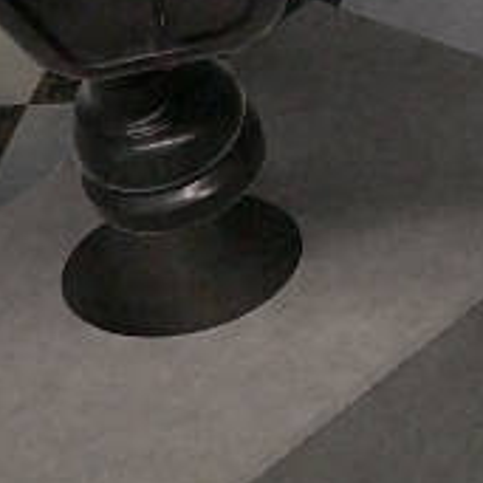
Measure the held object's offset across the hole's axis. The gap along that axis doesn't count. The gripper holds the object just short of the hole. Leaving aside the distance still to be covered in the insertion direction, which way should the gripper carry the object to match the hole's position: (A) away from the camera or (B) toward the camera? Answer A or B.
A
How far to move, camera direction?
1 mm away from the camera.
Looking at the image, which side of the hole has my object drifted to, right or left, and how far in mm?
Right, 1 mm
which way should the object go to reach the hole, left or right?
left
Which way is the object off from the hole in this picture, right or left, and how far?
Right, 1 mm
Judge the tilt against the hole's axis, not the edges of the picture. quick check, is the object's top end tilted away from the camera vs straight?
no
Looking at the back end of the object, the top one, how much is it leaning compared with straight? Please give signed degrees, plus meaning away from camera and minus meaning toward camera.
-5°
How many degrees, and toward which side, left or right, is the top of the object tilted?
8 degrees, left
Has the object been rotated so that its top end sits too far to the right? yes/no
no
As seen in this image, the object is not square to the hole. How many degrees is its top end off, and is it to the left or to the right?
8 degrees, to the left
